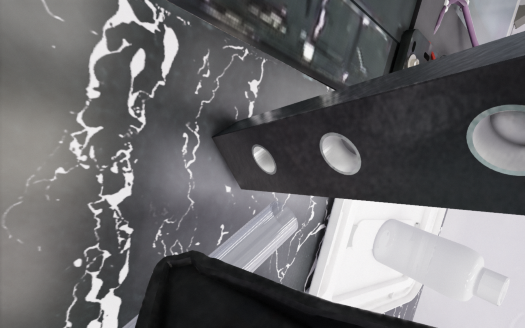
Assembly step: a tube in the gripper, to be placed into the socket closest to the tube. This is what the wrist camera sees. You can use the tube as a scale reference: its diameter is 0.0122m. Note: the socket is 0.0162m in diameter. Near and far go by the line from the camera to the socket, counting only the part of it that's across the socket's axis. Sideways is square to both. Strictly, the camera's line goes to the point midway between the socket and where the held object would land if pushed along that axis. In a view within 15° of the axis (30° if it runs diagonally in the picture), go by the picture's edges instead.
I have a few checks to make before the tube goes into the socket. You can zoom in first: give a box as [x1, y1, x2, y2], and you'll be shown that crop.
[210, 50, 430, 270]
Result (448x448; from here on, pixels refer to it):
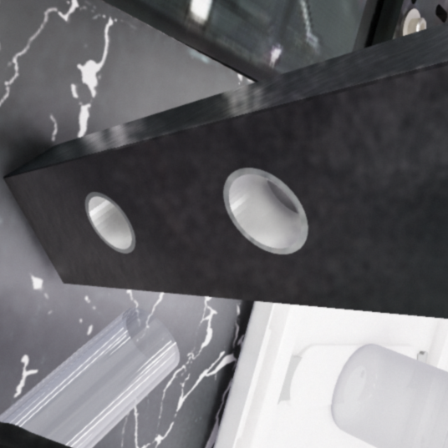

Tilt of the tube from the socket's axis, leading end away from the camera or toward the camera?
away

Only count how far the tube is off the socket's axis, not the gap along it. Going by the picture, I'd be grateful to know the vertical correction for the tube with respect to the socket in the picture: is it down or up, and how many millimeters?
Up, 3.7 mm
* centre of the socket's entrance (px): (263, 212)
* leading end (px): (149, 338)
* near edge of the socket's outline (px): (285, 192)
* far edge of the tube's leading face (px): (136, 350)
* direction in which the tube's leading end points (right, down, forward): [0.68, -0.49, 0.55]
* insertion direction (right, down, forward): [0.71, -0.52, 0.46]
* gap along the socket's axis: 34.4 mm
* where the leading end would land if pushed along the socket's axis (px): (274, 228)
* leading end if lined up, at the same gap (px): (137, 319)
